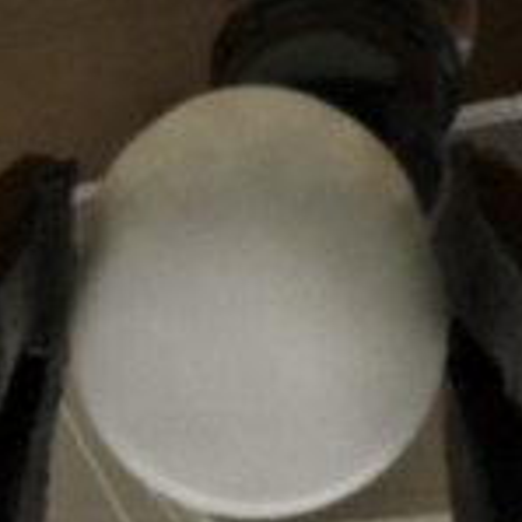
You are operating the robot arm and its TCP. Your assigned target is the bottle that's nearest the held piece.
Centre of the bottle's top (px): (325, 169)
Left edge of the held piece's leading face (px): (102, 216)
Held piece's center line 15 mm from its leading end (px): (258, 303)
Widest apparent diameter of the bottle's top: 237 px
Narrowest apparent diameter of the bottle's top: 183 px
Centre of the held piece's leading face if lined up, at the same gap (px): (317, 240)
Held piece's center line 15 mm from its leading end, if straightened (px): (231, 366)
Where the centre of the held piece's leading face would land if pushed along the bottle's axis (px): (267, 165)

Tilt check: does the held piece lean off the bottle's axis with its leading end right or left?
Left

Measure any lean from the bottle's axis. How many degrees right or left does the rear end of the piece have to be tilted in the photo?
6° left.

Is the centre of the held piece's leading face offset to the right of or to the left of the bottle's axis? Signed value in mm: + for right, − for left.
-5.9

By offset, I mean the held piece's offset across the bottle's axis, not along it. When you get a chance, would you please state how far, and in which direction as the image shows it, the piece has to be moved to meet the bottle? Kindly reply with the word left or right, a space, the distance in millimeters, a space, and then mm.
right 5.9 mm

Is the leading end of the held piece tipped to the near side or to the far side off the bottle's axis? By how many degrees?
24° to the far side

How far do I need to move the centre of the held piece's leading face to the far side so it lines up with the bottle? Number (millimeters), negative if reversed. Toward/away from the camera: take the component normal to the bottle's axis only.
-0.7
